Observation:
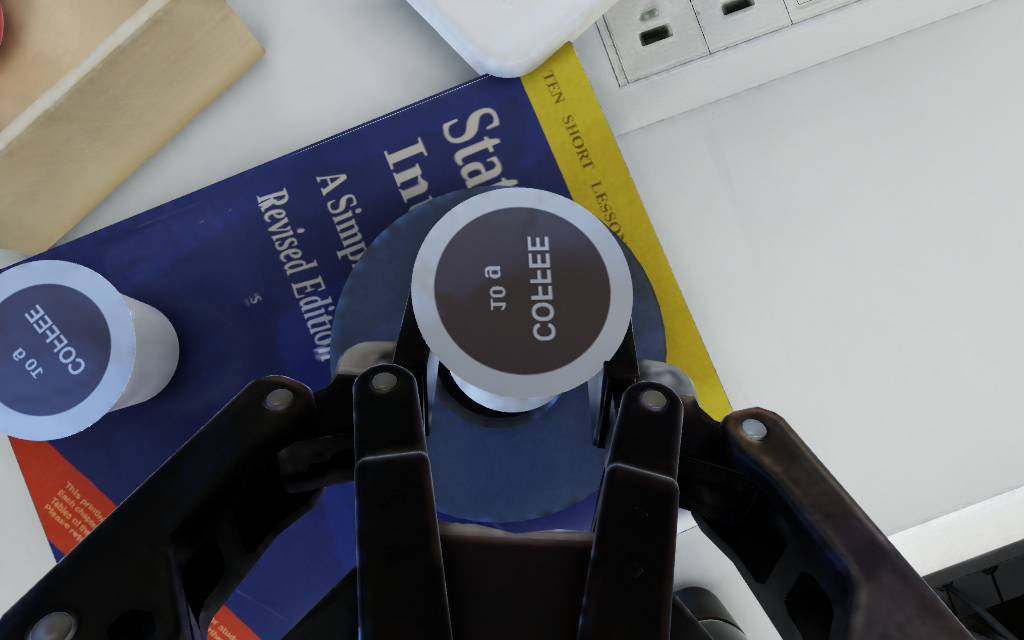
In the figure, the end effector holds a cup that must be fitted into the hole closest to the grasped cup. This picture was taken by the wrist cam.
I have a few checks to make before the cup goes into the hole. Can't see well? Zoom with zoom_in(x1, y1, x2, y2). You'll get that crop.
zoom_in(340, 130, 700, 490)
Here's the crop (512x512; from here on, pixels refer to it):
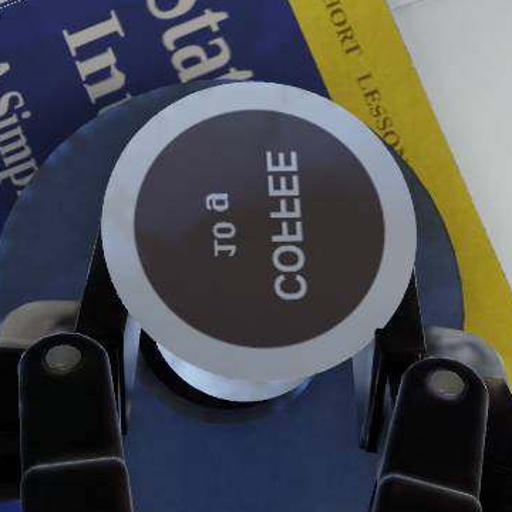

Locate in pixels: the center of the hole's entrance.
(225, 316)

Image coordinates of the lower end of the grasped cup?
(243, 308)

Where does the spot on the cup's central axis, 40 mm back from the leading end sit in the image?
(257, 239)

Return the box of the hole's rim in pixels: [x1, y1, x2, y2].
[118, 209, 331, 424]

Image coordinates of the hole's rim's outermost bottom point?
(225, 424)

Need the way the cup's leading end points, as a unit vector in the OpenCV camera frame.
[-0.05, 0.31, 0.95]

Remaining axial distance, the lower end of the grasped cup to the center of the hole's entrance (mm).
Hard to tell when looking along the axis: roughly 0 to 16 mm. A side view would settle it.

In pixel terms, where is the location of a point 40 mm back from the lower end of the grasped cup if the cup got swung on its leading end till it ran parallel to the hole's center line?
(244, 308)

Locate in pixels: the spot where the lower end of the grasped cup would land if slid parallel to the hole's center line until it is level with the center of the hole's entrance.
(243, 308)

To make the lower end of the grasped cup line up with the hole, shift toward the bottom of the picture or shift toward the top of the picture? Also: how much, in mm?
Down, 1.7 mm

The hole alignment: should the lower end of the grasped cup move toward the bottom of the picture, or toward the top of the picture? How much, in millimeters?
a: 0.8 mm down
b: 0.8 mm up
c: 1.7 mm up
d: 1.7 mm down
d

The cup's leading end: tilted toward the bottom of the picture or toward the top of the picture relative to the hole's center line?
Down

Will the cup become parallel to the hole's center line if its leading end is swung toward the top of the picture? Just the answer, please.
Yes

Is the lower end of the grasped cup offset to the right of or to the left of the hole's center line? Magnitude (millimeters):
Right, 3.9 mm

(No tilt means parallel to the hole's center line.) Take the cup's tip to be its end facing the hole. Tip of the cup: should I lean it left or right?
Right.

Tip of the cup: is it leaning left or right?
Left.
